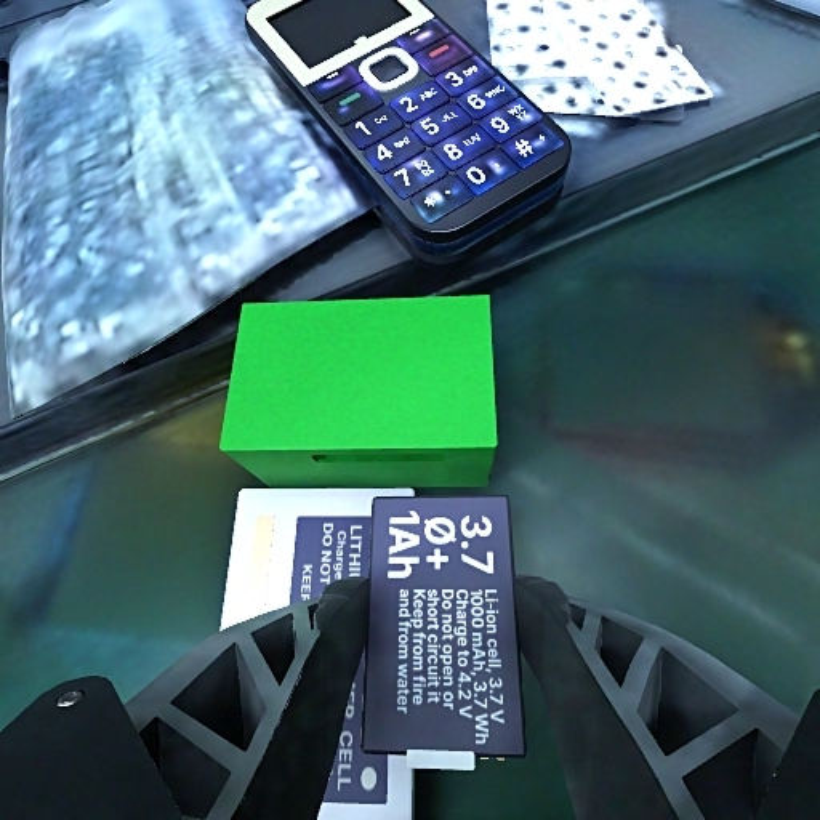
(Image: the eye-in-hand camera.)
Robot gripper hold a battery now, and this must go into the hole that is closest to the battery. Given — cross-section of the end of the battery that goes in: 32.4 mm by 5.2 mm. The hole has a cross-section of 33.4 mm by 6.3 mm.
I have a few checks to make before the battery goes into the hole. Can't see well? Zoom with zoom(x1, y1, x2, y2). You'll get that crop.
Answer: zoom(110, 260, 610, 760)
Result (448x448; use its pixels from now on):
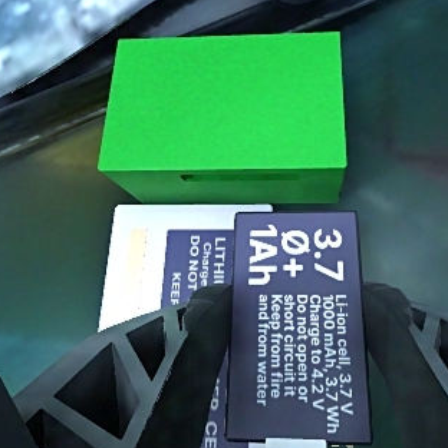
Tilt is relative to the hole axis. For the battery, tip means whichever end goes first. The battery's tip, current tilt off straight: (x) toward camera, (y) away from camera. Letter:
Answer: y
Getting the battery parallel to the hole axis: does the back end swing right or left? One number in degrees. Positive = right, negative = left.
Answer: 0.1
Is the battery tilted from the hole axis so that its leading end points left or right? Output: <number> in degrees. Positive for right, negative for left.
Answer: 0.1
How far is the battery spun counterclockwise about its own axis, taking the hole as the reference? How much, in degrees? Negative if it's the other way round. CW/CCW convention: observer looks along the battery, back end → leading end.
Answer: 1.0
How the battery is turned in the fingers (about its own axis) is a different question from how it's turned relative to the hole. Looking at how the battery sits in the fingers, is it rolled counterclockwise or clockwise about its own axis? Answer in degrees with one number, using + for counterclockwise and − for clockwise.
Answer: 1.5
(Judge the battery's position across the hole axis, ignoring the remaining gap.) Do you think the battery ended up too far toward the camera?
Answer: Yes
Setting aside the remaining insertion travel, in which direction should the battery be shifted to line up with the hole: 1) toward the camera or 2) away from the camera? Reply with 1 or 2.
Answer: 2
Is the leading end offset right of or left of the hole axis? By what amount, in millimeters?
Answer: right, 15.4 mm
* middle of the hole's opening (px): [239, 177]
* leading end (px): [295, 212]
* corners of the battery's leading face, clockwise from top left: [233, 210], [358, 208], [356, 214], [236, 216]
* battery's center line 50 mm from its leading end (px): [298, 433]
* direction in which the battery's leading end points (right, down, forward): [0.01, -0.90, 0.44]
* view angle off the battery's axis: 73.5°
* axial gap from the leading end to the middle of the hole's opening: 10.7 mm
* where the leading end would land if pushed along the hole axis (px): [295, 174]
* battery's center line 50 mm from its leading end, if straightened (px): [297, 431]
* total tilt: 3.3°
